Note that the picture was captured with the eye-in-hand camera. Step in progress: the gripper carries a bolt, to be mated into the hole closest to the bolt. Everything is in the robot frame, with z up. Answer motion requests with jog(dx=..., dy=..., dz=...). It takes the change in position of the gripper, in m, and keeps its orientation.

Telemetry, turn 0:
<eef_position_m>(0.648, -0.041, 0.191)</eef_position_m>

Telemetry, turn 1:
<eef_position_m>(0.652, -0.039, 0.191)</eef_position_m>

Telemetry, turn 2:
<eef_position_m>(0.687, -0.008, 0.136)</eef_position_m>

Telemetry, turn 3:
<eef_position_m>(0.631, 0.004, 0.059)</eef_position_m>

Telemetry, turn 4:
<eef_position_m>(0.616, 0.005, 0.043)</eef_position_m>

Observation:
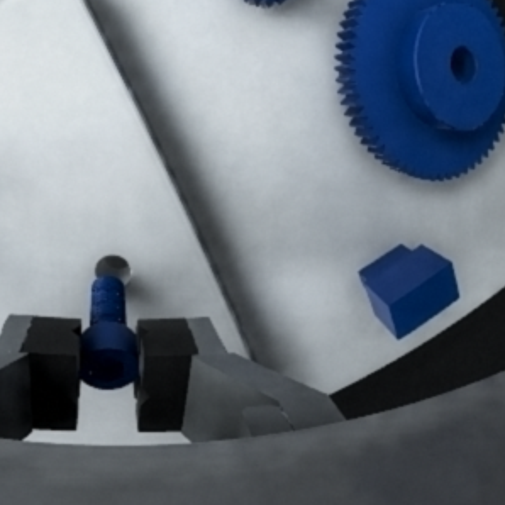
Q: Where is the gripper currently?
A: (0.616, 0.005, 0.043)
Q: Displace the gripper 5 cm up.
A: jog(dx=0.000, dy=0.000, dz=0.050)
